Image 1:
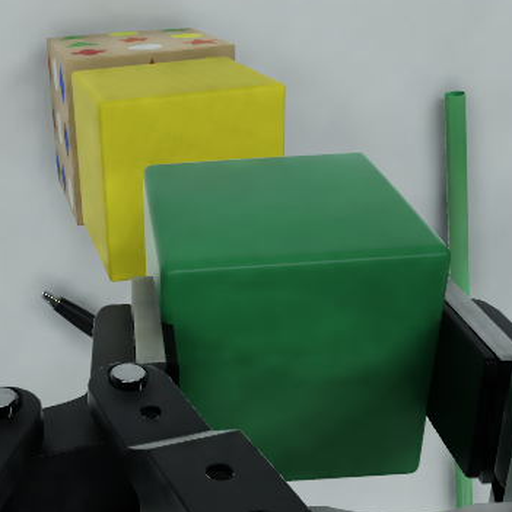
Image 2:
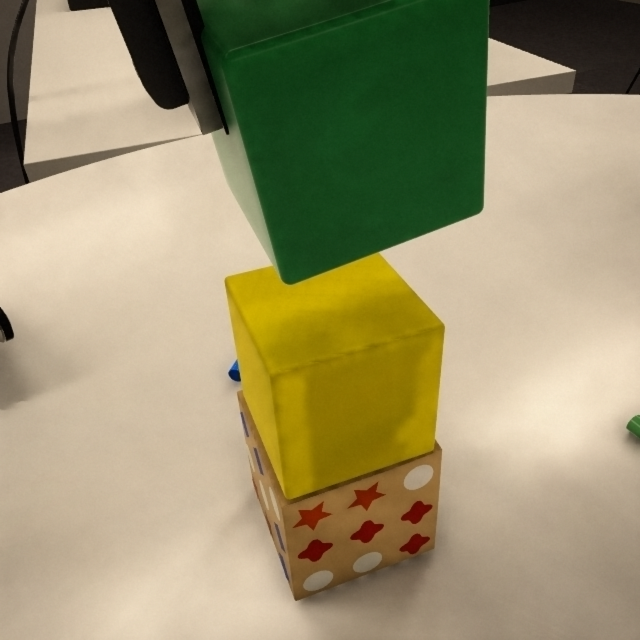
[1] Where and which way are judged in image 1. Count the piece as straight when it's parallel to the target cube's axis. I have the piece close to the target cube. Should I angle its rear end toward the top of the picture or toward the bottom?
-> Top
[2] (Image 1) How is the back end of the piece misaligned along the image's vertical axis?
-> Tilted down
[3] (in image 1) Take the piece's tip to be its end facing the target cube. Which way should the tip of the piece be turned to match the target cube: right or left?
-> Left
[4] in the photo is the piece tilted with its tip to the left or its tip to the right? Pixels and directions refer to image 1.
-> right
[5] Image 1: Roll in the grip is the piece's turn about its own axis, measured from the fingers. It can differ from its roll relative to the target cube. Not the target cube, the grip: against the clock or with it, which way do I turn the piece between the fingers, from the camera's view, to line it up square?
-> with
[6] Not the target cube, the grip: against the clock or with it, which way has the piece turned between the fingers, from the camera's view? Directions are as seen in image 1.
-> against
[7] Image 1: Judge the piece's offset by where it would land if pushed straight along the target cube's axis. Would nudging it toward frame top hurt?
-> No
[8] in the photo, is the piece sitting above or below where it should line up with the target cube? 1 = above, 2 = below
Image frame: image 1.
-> 2
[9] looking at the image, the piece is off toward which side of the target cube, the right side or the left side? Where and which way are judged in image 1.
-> the right side
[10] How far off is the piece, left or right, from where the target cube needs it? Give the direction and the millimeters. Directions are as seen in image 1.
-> 4.1 mm right
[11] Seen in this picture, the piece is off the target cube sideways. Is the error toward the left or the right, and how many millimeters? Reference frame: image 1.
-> Toward the right, 4.1 mm
